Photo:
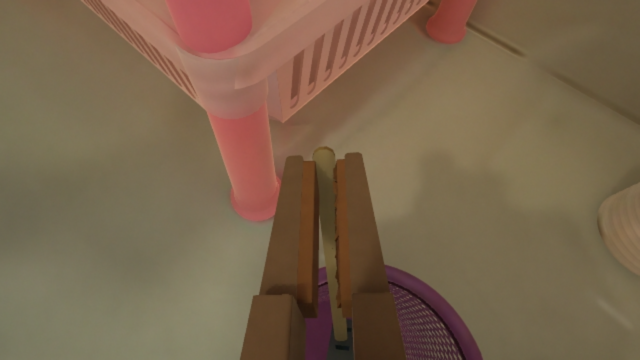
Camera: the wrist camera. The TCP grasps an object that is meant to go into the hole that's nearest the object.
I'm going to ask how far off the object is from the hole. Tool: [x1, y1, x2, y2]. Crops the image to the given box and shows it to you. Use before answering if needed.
[280, 260, 380, 360]
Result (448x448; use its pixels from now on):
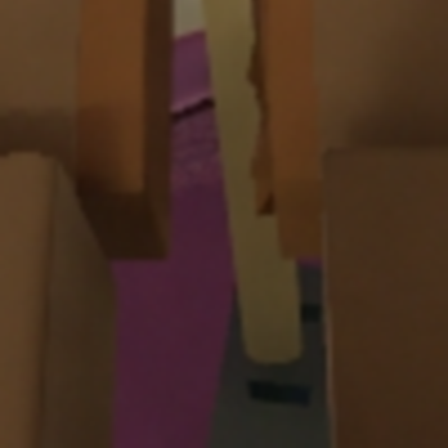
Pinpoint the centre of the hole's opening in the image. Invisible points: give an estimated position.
x=278, y=393
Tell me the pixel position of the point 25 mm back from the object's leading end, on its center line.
x=263, y=237
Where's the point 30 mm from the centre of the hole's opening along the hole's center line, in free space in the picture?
x=256, y=177
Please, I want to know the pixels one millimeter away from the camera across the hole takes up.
9.0
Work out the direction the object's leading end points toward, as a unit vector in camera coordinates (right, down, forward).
[0.08, 0.76, 0.65]
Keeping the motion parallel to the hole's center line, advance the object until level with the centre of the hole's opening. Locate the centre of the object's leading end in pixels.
x=275, y=367
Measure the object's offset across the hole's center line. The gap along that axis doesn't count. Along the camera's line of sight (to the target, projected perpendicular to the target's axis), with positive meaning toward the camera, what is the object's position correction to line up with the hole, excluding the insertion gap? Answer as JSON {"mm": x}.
{"mm": 2.9}
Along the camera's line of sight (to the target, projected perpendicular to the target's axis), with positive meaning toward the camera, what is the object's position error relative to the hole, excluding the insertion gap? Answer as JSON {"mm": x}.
{"mm": -2.9}
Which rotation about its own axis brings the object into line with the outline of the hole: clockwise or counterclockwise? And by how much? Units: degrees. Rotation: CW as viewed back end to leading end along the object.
9.4° clockwise
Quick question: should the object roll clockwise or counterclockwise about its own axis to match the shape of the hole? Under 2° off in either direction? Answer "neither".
clockwise
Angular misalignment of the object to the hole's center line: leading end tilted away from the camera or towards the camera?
away
